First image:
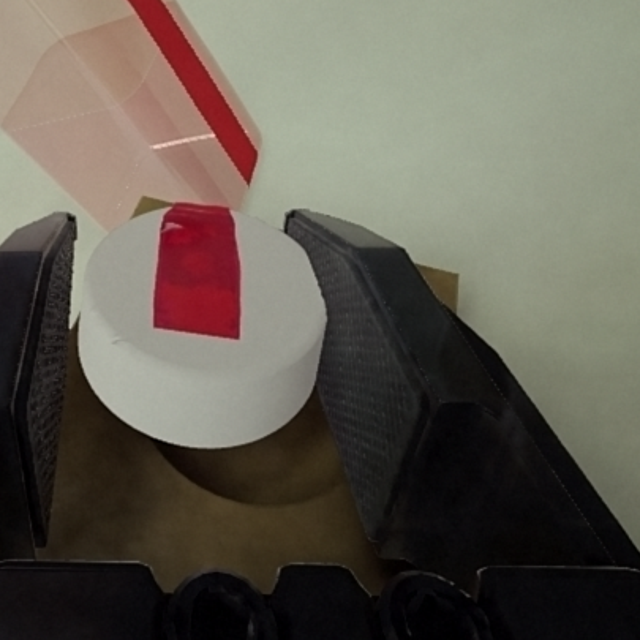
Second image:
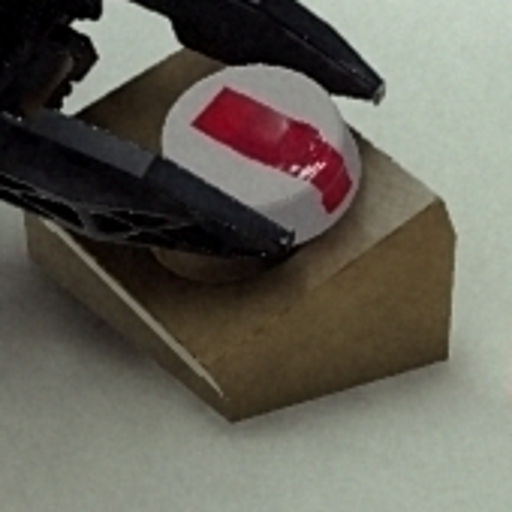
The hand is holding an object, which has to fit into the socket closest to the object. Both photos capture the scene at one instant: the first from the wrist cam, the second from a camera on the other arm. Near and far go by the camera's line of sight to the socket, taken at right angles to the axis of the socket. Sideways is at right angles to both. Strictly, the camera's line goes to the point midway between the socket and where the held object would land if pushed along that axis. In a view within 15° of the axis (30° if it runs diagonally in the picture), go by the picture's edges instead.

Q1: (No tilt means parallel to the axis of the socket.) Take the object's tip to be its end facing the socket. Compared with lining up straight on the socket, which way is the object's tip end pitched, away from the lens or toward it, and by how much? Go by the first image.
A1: Toward the lens, 12°
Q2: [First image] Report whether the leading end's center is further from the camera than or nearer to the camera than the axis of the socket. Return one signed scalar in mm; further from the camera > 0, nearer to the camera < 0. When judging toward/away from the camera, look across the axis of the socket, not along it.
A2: 3.0
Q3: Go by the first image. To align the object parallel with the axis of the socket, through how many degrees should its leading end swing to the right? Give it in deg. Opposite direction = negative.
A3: 4
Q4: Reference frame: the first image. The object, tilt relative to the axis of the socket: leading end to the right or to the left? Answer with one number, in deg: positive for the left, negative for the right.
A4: 4
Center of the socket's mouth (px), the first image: x=253, y=371
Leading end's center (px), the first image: x=197, y=337
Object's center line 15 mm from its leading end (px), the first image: x=204, y=273
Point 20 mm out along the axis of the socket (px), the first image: x=262, y=308
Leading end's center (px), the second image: x=269, y=172
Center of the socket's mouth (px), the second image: x=238, y=209
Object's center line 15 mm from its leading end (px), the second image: x=252, y=133
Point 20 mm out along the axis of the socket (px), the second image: x=202, y=146
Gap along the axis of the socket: 4.4 mm
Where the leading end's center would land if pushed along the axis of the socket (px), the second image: x=276, y=185
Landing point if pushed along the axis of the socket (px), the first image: x=197, y=349
